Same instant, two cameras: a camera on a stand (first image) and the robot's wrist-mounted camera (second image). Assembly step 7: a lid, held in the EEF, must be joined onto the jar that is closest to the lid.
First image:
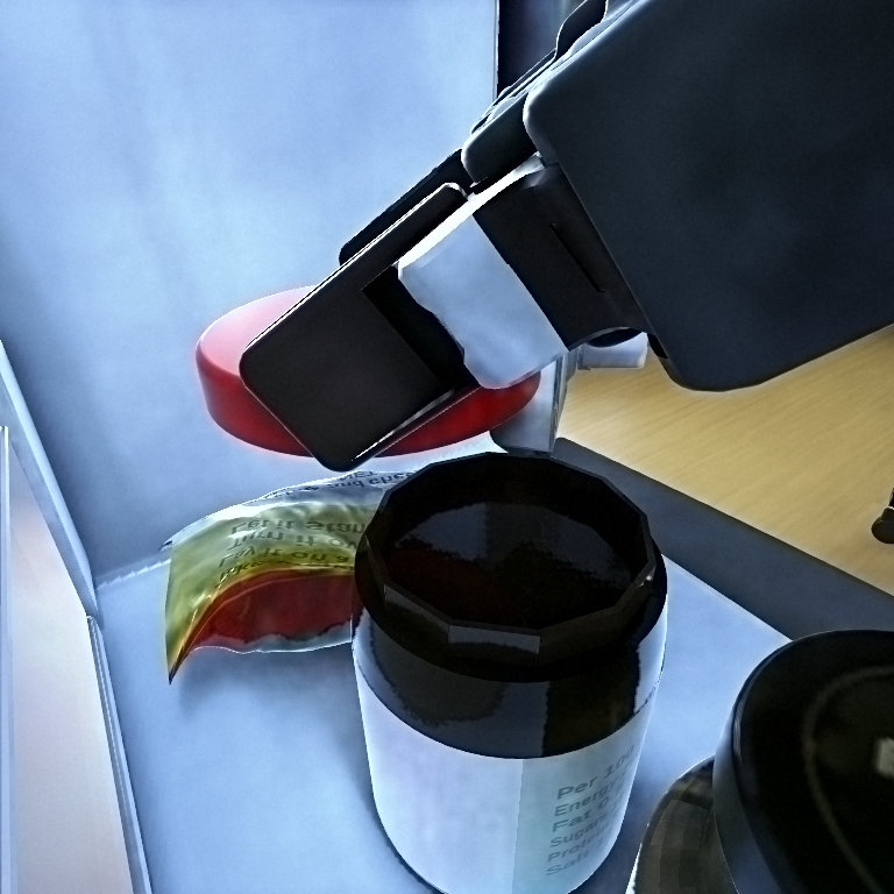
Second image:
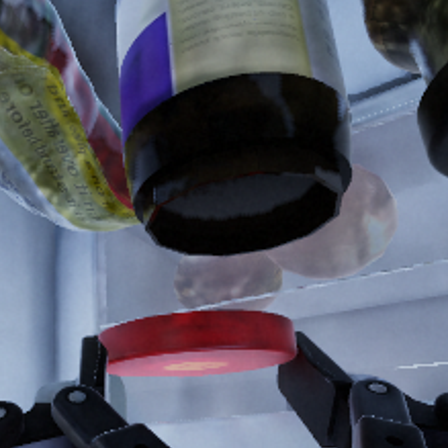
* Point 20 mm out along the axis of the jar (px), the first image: [512, 439]
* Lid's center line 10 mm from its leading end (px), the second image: [195, 363]
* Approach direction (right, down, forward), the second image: [-0.04, -0.95, 0.30]
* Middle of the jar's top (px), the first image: [508, 524]
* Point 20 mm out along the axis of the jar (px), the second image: [248, 285]
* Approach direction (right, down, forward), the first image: [0.02, 0.86, 0.51]

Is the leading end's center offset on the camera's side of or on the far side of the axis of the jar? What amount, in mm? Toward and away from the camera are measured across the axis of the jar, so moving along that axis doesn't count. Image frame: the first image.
Far side, 13.1 mm

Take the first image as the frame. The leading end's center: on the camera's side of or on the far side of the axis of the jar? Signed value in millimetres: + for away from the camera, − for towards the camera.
13.1
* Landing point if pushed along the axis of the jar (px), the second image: [185, 255]
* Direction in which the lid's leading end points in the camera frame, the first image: [0.03, 0.85, 0.52]
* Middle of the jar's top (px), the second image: [240, 221]

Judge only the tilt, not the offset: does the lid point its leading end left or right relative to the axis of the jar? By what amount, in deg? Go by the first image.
Right, 0.8°
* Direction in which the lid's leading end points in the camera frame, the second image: [-0.04, -0.96, 0.28]

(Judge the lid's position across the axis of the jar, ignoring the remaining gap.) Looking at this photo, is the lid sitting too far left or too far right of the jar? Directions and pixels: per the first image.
It's sitting too far left.
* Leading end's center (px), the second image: [192, 333]
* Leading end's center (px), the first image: [377, 373]
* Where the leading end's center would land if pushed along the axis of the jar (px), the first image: [387, 490]
